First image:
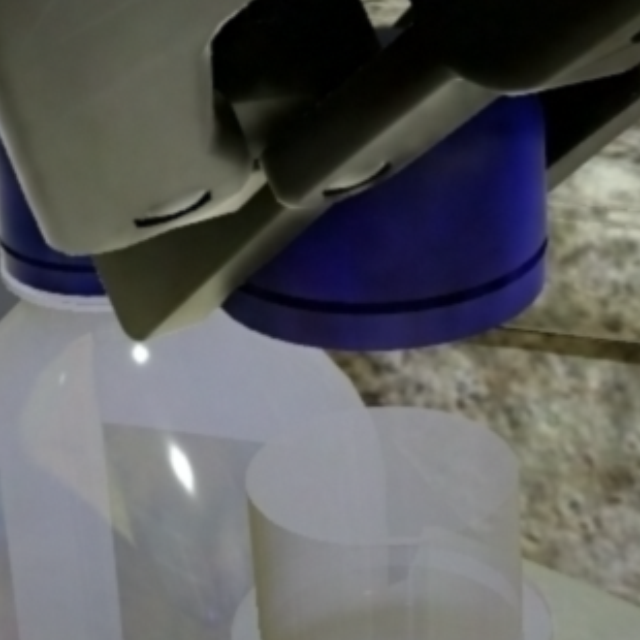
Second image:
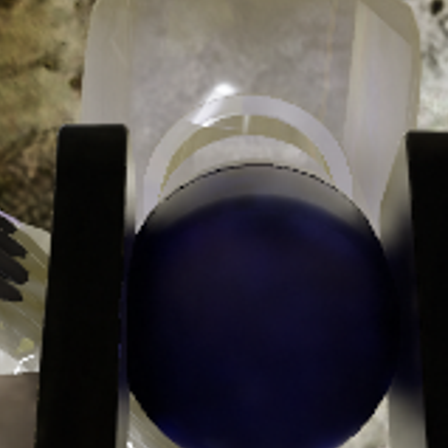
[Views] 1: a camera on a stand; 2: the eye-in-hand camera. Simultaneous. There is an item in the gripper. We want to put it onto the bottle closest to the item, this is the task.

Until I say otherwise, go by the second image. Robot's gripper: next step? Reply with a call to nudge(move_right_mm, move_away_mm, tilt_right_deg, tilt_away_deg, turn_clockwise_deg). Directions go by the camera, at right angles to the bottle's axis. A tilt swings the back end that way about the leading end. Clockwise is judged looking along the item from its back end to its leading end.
nudge(-0.3, -0.3, 0, -1, 0)

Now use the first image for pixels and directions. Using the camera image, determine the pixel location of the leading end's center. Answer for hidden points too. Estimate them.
(378, 274)

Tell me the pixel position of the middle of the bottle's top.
(381, 470)

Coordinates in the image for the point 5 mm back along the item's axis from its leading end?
(376, 224)

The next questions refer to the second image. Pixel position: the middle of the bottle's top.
(249, 230)

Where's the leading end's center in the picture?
(255, 284)

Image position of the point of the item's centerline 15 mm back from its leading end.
(258, 334)

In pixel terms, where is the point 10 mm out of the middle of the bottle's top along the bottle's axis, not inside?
(251, 253)

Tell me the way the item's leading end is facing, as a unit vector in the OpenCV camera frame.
[0.00, -0.17, 0.99]

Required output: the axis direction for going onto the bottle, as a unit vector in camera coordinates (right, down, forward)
[0.00, -0.16, 0.99]

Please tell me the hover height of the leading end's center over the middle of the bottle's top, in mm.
20.6 mm

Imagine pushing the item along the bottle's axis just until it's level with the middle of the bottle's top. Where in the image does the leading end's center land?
(251, 232)

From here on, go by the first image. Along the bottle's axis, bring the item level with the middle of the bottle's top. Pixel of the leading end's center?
(386, 471)
